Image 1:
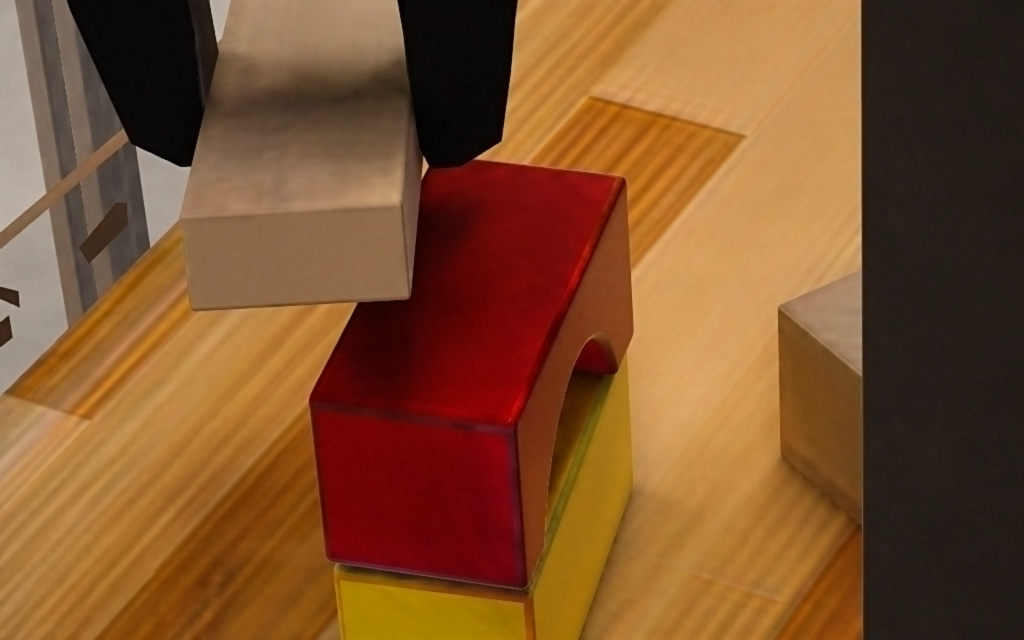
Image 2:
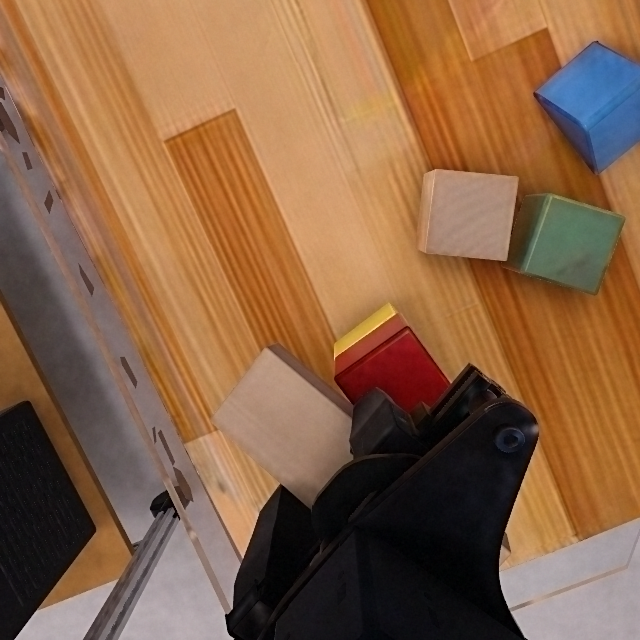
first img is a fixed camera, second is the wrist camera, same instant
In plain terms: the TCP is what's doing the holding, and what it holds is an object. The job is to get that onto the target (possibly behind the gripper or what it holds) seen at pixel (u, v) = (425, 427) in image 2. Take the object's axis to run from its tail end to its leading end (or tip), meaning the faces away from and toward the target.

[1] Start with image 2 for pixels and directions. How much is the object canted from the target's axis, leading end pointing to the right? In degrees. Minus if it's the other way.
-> 8
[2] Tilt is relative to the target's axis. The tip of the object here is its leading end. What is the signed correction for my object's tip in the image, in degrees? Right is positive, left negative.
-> -8°
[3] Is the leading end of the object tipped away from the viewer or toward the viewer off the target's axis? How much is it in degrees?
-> 9° away
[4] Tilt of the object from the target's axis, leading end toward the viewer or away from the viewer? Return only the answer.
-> away
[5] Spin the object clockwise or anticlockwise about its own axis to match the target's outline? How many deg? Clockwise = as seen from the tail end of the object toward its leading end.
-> 16° clockwise
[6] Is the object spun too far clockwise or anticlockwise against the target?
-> anticlockwise
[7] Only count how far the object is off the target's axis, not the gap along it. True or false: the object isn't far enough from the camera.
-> False
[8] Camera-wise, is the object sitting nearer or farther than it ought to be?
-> farther
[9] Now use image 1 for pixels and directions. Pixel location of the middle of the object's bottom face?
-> (320, 175)
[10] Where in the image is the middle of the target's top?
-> (472, 280)
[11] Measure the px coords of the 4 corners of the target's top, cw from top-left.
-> (434, 149), (629, 171), (514, 426), (302, 397)
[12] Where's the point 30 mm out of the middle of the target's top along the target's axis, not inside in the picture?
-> (457, 103)
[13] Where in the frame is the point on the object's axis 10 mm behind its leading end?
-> (314, 110)
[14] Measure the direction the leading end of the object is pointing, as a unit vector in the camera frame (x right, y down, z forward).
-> [0.07, 0.91, 0.42]
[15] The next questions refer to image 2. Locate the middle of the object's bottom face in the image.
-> (359, 469)
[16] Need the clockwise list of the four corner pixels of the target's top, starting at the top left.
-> (332, 379), (409, 325), (516, 474), (439, 523)
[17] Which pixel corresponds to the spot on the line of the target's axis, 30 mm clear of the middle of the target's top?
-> (439, 464)
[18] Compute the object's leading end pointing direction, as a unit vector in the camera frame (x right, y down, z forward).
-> [0.20, -0.05, 0.98]
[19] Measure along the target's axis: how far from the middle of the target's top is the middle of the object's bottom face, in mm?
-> 11.7 mm
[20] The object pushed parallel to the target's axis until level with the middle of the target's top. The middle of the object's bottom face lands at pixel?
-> (358, 455)
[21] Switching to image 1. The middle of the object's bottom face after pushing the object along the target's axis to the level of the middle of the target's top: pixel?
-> (328, 242)
